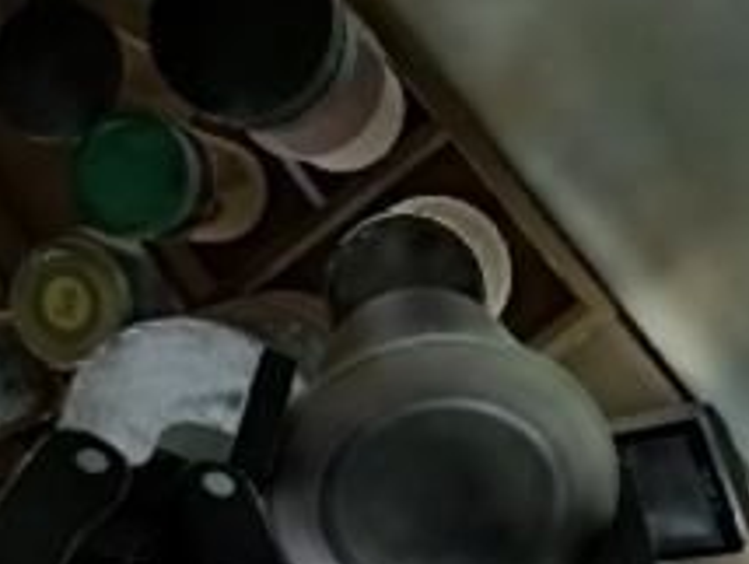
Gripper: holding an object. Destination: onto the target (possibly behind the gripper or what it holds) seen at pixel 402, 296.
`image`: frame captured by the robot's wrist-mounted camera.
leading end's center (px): [421, 382]
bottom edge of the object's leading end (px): [420, 470]
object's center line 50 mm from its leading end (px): [439, 479]
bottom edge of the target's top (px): [402, 375]
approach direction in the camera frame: [-0.01, 0.16, 0.99]
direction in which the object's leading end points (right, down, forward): [-0.14, -0.07, 0.99]

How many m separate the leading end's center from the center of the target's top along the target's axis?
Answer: Hard to tell when looking along the axis: roughly 0.021 to 0.048 m. A look from the side would settle it.
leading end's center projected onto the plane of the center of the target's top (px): [430, 363]
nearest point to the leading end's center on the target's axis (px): [389, 305]

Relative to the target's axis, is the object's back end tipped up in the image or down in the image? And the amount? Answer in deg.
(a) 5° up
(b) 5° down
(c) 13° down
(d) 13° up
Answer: c

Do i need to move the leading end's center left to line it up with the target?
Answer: yes

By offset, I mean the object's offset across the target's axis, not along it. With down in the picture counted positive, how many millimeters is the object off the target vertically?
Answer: 18 mm

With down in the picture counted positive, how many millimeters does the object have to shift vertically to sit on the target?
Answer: -18 mm

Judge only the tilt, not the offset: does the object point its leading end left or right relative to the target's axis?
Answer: left
